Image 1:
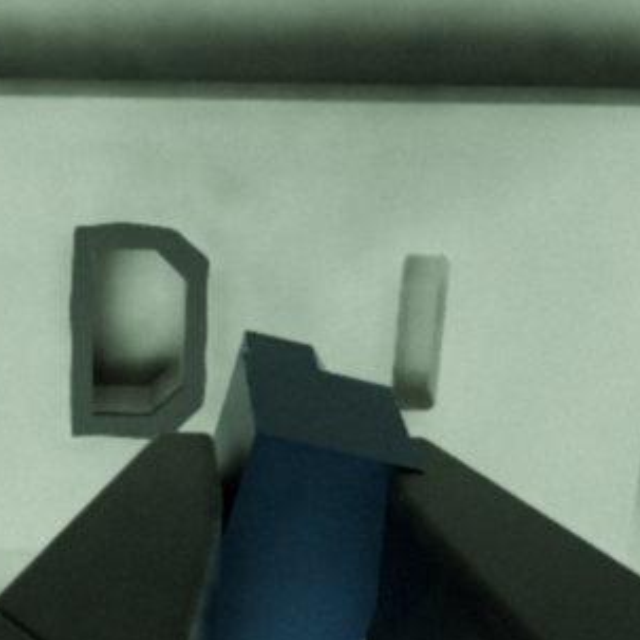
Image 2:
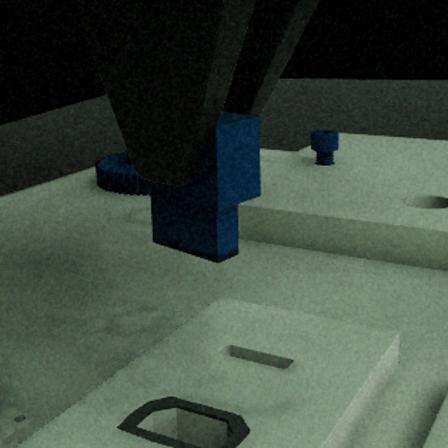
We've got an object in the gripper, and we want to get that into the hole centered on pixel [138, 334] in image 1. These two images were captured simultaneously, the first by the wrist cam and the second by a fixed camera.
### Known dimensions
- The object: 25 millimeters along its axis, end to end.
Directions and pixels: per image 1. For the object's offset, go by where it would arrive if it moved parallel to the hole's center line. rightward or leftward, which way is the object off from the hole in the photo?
rightward
